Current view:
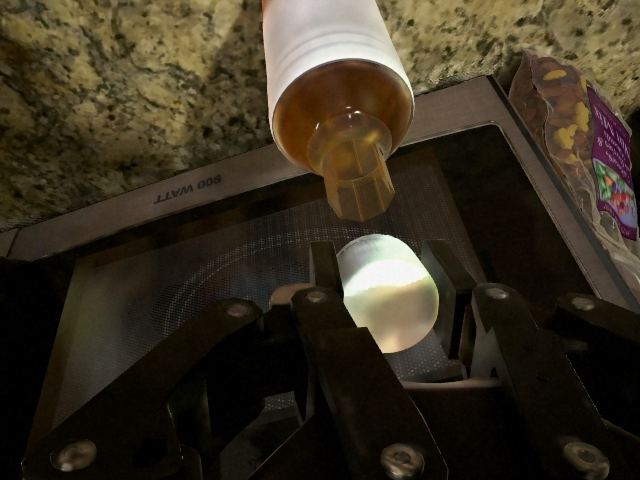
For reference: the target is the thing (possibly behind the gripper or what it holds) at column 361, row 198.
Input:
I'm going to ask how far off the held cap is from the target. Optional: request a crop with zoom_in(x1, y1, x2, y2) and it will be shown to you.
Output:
zoom_in(240, 140, 490, 390)
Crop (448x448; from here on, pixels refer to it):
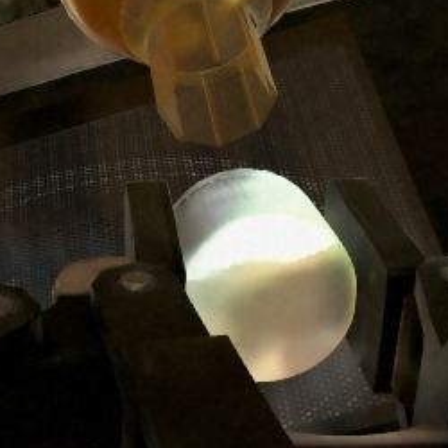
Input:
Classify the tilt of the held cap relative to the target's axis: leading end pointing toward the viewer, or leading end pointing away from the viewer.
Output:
Away
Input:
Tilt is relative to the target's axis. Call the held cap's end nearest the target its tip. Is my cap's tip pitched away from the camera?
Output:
Yes.
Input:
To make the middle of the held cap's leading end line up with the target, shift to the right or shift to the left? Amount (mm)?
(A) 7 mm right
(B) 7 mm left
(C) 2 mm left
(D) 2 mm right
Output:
D
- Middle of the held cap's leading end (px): (241, 247)
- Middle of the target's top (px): (218, 103)
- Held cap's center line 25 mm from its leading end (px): (265, 311)
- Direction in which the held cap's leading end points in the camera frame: [-0.06, -0.34, 0.94]
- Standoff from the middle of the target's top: 38 mm
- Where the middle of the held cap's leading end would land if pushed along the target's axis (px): (208, 106)
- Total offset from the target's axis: 2 mm
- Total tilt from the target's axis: 28°
